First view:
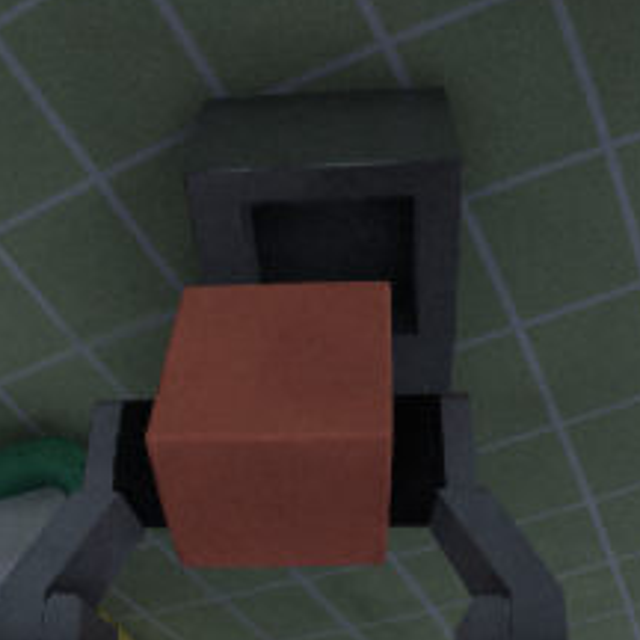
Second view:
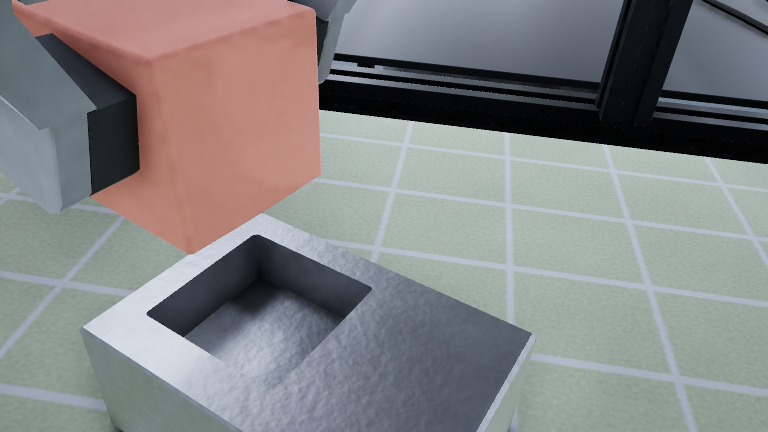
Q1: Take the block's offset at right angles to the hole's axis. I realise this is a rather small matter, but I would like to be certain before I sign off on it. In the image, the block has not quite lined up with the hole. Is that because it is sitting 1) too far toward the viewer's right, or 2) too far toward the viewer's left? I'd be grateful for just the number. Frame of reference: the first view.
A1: 2
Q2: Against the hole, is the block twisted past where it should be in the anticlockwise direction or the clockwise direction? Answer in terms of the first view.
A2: clockwise
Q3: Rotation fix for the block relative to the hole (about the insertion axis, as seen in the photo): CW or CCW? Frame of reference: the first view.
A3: CCW
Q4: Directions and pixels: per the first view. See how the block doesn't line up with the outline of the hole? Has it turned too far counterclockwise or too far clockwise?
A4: clockwise
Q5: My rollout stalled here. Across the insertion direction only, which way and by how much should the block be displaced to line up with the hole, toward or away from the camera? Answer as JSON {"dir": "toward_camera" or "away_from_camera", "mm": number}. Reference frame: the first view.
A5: {"dir": "away_from_camera", "mm": 7.0}
